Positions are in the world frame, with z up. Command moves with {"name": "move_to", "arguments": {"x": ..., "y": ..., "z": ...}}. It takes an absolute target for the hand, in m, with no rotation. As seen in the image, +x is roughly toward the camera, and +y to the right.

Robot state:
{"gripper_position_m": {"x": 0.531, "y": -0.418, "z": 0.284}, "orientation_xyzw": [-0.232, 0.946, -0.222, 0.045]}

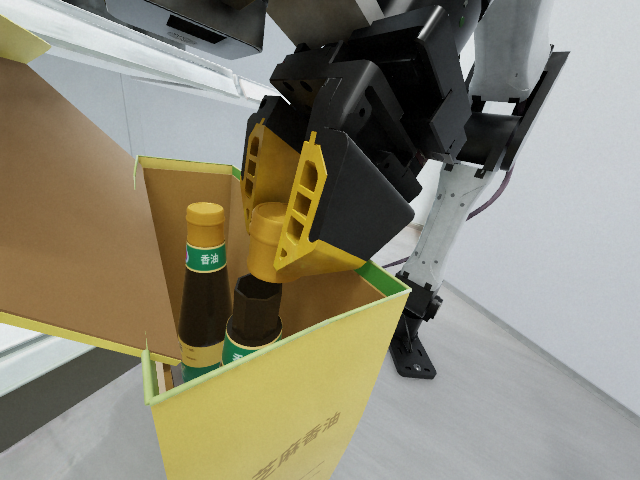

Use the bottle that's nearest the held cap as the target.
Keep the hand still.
{"name": "move_to", "arguments": {"x": 0.531, "y": -0.418, "z": 0.284}}

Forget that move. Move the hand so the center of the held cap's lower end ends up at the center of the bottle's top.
{"name": "move_to", "arguments": {"x": 0.535, "y": -0.426, "z": 0.272}}

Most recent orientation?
[-0.232, 0.946, -0.222, 0.045]
